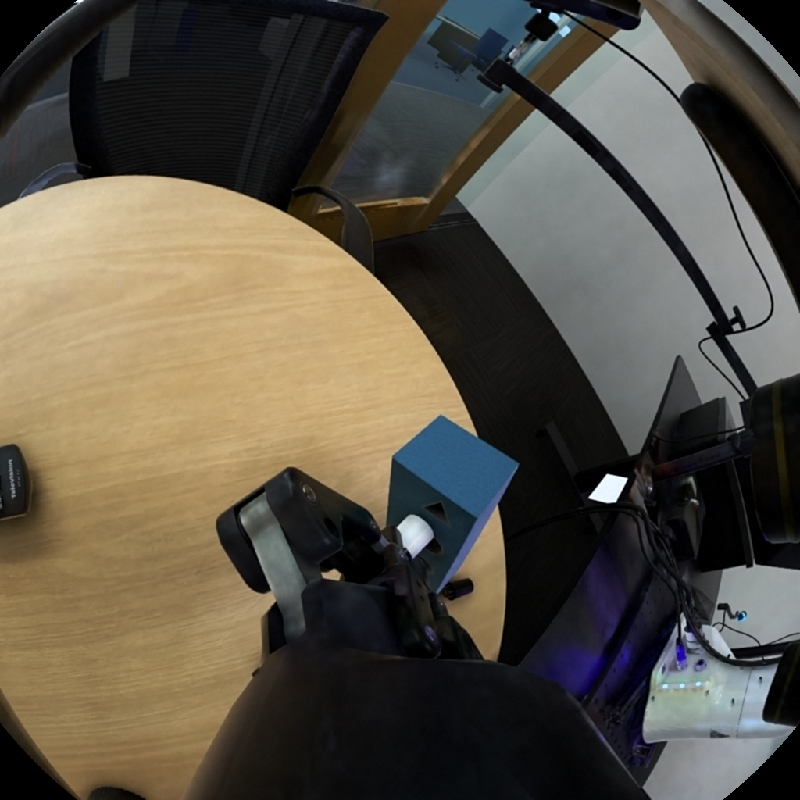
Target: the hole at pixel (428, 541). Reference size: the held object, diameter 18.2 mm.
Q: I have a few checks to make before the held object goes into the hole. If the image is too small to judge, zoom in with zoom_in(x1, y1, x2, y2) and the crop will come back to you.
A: zoom_in(370, 450, 490, 570)
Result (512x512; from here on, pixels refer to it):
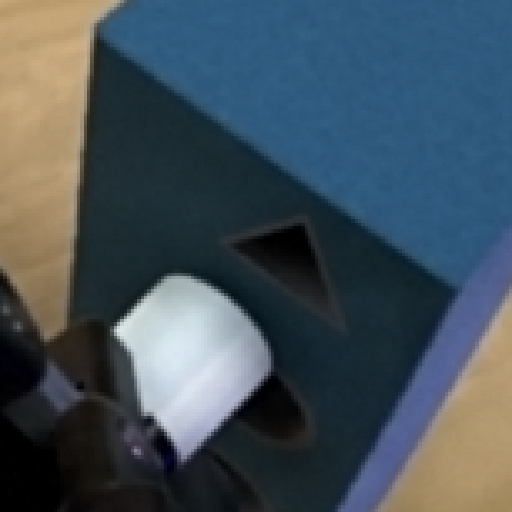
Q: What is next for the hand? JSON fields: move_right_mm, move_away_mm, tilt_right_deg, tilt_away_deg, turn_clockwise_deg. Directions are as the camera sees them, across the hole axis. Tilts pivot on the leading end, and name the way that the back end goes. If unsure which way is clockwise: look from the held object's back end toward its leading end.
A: {"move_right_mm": 8.8, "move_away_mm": 12.4, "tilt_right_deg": 0, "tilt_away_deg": -1, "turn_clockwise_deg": 0}
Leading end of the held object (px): (216, 325)
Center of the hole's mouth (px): (247, 390)
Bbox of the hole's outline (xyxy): [190, 337, 306, 441]
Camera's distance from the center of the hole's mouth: 20.9 cm
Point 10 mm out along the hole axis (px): (200, 440)
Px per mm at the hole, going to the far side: 3.0
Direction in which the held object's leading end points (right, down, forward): [0.66, -0.49, 0.58]
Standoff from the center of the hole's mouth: 1.5 mm
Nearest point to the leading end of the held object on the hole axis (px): (240, 398)
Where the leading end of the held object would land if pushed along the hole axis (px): (224, 317)
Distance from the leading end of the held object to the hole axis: 15.3 mm
